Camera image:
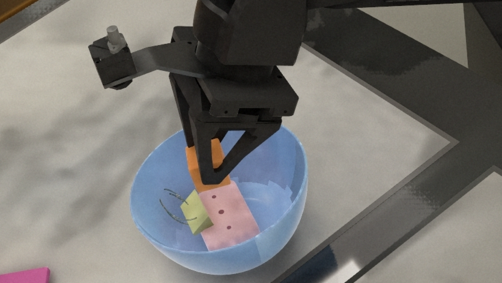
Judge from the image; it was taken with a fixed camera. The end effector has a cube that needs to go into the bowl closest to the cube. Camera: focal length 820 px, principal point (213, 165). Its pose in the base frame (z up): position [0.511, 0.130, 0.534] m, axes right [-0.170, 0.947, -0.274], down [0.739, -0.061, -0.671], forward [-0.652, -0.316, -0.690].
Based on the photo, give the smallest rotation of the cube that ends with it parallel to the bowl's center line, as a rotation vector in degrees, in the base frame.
[1, 0, 0]
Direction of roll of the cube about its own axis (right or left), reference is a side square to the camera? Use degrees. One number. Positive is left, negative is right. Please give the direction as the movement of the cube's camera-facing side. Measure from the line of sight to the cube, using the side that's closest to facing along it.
8
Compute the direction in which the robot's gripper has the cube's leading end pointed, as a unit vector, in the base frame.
[0.00, -0.02, -1.00]
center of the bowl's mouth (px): (216, 178)
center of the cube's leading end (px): (212, 177)
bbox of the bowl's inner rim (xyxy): [131, 115, 304, 251]
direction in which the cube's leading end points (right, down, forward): [0.25, 0.67, 0.69]
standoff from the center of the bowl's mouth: 2 mm
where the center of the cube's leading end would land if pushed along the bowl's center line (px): (213, 179)
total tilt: 1 deg
